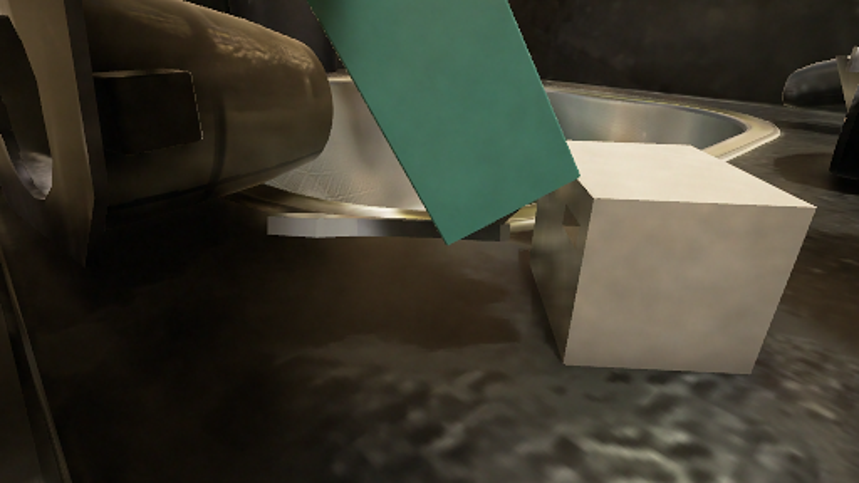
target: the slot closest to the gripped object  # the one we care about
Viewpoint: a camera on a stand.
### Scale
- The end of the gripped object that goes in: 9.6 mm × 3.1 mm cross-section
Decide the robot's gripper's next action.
Roll the gripped object 19° clockwise, as seen from its back end. Move the gripped object 1.7 mm up in the image and 5.6 mm away from the camera. Then guide it straight in.
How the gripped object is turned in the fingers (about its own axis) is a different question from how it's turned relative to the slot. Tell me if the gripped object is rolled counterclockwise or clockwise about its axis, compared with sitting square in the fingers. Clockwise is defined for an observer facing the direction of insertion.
Counterclockwise
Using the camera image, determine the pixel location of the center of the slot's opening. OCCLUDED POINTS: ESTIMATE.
x=570, y=225
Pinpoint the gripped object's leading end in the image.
x=508, y=231
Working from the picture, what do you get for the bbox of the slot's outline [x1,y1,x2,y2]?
[562, 203, 579, 249]
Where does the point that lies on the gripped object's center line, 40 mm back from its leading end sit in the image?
x=293, y=223
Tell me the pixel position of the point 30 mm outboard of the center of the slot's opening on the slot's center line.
x=417, y=218
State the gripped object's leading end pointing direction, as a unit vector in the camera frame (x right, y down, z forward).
[1.00, 0.04, -0.02]
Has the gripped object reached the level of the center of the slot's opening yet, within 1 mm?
No
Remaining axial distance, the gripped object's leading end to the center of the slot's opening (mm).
12.7 mm
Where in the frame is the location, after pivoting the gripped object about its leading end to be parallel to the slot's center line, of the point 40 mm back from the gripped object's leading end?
x=293, y=221
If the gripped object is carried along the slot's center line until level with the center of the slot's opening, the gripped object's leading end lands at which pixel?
x=578, y=234
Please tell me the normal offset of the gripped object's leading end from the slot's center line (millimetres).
5.8 mm
